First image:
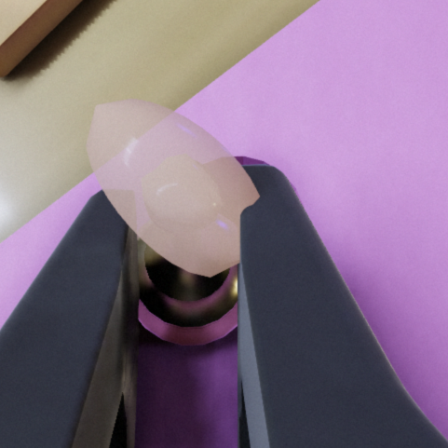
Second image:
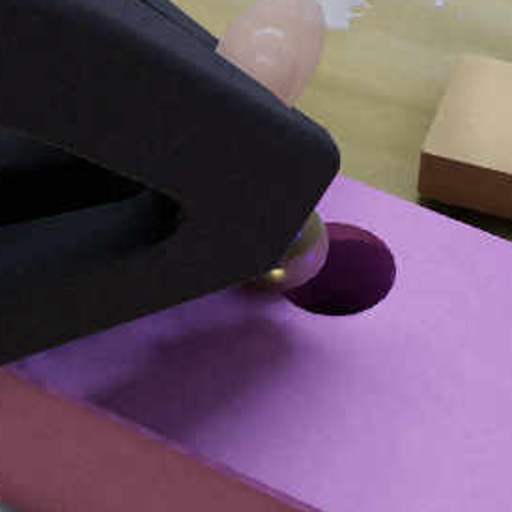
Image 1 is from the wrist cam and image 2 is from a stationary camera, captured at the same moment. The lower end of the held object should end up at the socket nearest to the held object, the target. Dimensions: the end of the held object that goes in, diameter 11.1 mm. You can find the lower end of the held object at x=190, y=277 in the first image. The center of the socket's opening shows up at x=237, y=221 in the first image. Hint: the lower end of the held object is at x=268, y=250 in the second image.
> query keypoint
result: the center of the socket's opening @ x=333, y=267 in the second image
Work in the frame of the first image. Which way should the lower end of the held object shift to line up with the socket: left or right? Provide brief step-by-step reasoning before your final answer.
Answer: Bottom at x=190, y=277, socket at x=237, y=221
Gap along the axis ≈ 0.3 mm
Pushed straight in, it lands at x=190, y=278
Its miss has a component of 49.7 px left
Scale that way ≈ 11.67 px/mm
Offset = 49.7 / 11.67 = 4.3 mm
Answer: right
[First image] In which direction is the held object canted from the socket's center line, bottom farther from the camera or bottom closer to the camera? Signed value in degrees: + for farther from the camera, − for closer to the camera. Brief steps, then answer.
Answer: If it were straight, the held object would be seen about 16° from end-on
It's seen about 14° from end-on
Its rear end leans 16 - 14 = 2° closer to the camera, so its bottom points farther from the camera
Answer: 2
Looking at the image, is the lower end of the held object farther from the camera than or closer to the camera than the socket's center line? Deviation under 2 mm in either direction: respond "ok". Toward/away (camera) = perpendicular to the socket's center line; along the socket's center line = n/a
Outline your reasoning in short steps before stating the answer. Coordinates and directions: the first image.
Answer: The first image: bottom at x=190, y=277, socket at x=237, y=221
The second image: bottom at x=268, y=250, socket at x=333, y=267
Let g be the gap along the axis, d the offset away from the first image's camera, and s the offset to the right in the first image
s ≈ -4.3 mm
In the first image it looks -4.7 mm out along the axis: 0.3 g + 0.95 d + 0.05 s = -4.7
In the second image it looks 1.3 mm out along the axis: 0.67 g + 0.35 d - 0.65 s = 1.3
Solving: g = 0.3 mm, d = -4.8 mm
Answer: closer
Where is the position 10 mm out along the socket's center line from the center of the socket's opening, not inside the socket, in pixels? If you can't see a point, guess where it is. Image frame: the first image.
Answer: x=237, y=182
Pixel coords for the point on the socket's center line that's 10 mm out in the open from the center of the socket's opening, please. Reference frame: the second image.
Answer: x=338, y=192
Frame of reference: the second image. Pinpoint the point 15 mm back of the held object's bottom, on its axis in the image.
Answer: x=267, y=134
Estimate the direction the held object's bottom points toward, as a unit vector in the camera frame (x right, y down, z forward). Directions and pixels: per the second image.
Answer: [-0.02, 0.68, 0.73]
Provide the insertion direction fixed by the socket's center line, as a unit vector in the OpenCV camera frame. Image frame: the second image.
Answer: [-0.03, 0.69, 0.73]
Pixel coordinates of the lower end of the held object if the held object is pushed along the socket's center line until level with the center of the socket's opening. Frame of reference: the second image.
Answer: x=268, y=252
